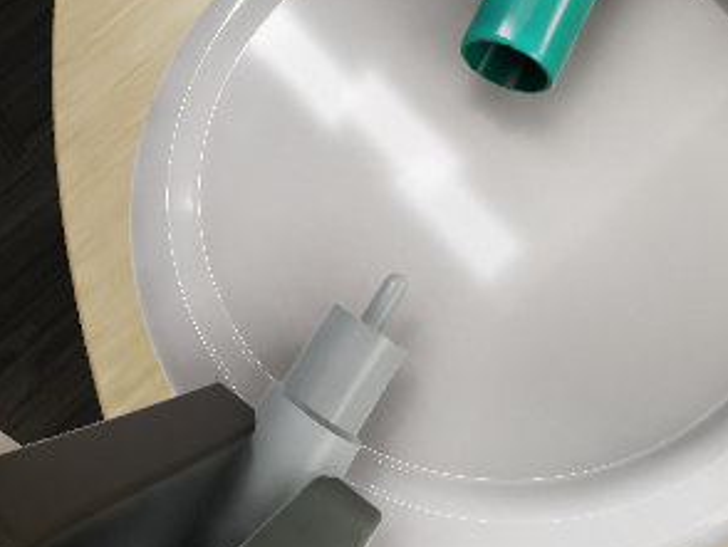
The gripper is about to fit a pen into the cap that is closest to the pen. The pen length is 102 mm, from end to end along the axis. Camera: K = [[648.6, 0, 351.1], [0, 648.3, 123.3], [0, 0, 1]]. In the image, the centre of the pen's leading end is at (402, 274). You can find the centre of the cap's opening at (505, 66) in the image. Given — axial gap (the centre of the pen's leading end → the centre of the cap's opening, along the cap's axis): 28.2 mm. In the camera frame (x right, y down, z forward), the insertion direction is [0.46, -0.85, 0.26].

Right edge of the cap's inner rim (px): (546, 85)
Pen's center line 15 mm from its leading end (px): (327, 395)
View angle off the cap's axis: 65°
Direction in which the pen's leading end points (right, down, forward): [0.55, -0.80, 0.23]
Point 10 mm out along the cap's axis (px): (471, 136)
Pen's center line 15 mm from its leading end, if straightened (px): (340, 403)
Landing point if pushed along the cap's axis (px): (503, 66)
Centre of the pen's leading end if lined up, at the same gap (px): (403, 275)
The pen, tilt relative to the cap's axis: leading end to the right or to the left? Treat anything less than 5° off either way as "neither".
Right
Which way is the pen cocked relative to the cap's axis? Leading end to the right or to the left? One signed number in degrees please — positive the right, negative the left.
6
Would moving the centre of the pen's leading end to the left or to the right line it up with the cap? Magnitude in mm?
Right, 0.2 mm
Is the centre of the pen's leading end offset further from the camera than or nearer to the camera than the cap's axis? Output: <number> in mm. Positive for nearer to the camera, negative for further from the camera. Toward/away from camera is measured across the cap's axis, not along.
0.0
